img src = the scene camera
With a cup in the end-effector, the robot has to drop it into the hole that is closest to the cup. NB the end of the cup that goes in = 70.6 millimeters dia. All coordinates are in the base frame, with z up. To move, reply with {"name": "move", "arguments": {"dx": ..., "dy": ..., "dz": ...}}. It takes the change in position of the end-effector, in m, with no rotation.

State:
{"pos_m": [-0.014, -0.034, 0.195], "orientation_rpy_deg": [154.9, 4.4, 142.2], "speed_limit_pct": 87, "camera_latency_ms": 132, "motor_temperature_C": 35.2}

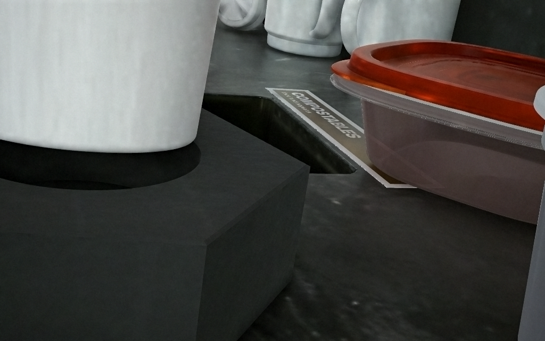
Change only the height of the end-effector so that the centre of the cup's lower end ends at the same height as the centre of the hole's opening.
{"name": "move", "arguments": {"dx": 0.000, "dy": 0.000, "dz": -0.005}}

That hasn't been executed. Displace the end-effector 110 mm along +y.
{"name": "move", "arguments": {"dx": 0.000, "dy": 0.110, "dz": 0.000}}
